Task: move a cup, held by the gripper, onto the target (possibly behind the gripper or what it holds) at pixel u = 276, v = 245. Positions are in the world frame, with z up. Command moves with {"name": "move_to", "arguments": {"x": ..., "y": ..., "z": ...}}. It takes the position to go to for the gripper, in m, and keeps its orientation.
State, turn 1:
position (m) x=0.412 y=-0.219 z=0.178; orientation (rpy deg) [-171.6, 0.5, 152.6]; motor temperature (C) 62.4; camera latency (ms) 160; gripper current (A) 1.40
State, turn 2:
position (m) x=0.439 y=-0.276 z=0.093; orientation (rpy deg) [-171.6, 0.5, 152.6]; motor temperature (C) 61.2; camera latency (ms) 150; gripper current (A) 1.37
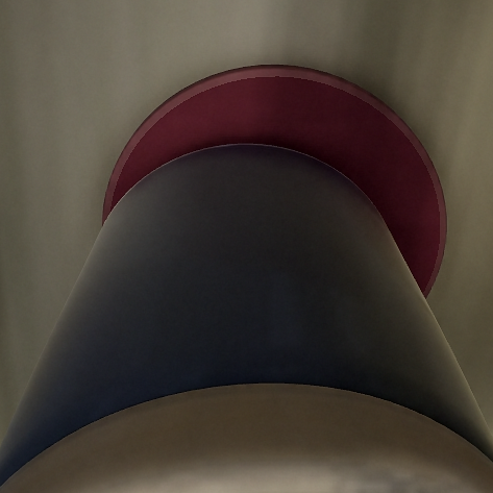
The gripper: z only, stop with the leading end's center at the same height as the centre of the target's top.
{"name": "move_to", "arguments": {"x": 0.439, "y": -0.276, "z": 0.084}}
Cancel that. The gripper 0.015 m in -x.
{"name": "move_to", "arguments": {"x": 0.424, "y": -0.276, "z": 0.093}}
